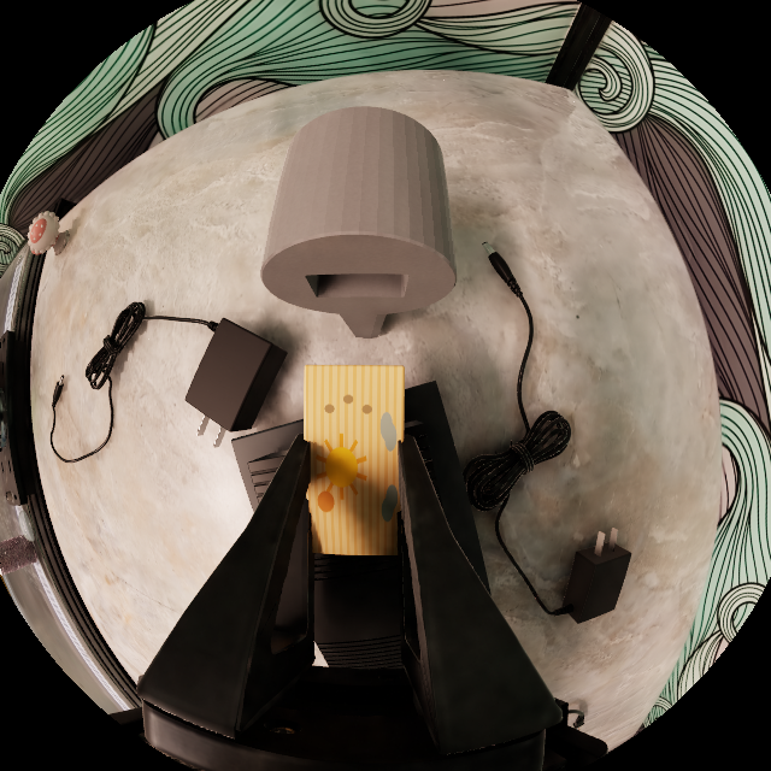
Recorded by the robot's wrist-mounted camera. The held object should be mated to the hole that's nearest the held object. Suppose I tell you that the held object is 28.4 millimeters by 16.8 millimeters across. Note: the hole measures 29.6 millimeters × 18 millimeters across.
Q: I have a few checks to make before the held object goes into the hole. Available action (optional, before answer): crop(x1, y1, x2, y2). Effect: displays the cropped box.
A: crop(130, 220, 510, 600)
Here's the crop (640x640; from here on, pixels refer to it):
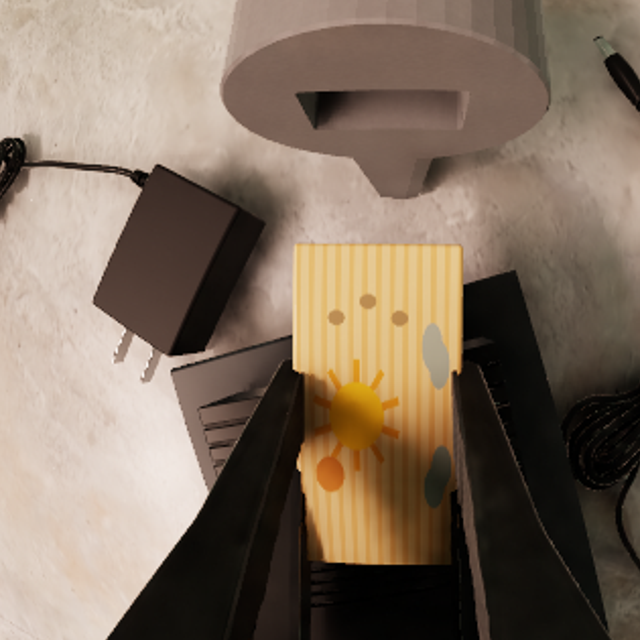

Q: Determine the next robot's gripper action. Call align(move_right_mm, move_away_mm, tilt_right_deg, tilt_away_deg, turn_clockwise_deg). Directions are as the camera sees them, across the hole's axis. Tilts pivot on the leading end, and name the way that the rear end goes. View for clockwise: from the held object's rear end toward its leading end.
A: align(0.1, -4.6, 0, -3, -1)

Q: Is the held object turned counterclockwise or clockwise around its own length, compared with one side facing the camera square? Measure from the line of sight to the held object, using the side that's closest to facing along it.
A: Counterclockwise
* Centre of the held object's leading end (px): (380, 247)
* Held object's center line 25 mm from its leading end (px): (379, 384)
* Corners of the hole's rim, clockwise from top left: (294, 92), (471, 91), (462, 129), (314, 130)
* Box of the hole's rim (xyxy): [294, 91, 471, 130]
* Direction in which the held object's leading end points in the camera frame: [0.01, -1.00, 0.02]
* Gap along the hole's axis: 24.5 mm
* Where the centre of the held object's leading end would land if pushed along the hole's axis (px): (384, 120)
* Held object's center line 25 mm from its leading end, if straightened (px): (379, 385)
